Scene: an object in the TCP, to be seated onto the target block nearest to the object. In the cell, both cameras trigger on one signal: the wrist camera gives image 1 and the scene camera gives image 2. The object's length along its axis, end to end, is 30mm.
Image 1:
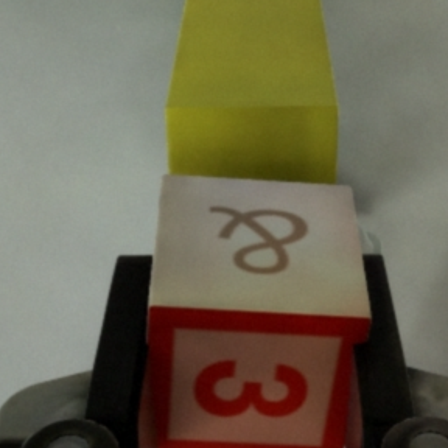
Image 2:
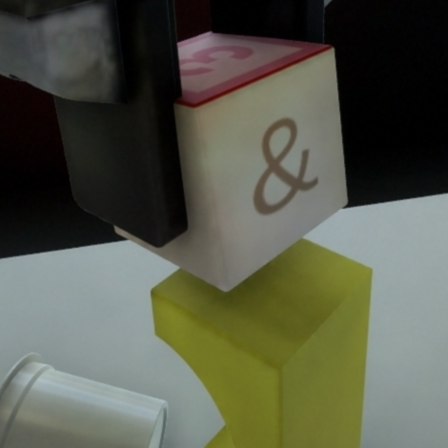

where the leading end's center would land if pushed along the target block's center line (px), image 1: (249, 221)
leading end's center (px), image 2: (232, 219)
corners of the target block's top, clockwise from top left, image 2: (147, 291), (253, 213), (375, 267), (280, 370)
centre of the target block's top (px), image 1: (252, 182)
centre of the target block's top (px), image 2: (264, 278)
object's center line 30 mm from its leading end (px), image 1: (251, 389)
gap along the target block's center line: 9.2 mm
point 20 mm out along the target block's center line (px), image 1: (252, 247)

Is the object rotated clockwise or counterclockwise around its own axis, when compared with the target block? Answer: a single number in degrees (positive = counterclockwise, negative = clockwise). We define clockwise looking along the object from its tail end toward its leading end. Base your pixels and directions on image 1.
-6
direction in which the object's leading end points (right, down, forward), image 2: [0.11, 0.94, 0.33]

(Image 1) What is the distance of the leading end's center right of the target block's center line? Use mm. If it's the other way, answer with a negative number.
-0.5
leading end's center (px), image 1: (249, 250)
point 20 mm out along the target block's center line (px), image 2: (262, 182)

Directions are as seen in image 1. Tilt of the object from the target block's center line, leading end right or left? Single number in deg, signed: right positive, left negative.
-1

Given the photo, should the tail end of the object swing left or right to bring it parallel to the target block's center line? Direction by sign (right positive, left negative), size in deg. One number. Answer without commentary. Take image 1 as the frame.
-1
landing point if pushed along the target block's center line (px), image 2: (234, 260)

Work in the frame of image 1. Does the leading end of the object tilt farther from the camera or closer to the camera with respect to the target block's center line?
closer

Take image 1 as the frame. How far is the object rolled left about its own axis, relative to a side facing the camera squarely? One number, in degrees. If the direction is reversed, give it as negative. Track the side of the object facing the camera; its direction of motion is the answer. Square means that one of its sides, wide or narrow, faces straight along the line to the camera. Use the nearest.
-6

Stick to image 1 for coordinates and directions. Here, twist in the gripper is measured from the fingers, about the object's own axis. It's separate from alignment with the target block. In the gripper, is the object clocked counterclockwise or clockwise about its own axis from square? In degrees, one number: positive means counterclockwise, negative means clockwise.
-5

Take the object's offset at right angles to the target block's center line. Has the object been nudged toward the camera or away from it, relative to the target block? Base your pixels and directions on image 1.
Away from it

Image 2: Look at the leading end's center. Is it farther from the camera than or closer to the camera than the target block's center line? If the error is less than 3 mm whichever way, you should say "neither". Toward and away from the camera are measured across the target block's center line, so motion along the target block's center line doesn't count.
farther

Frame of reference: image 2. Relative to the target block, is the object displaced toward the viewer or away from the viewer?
Away from the viewer
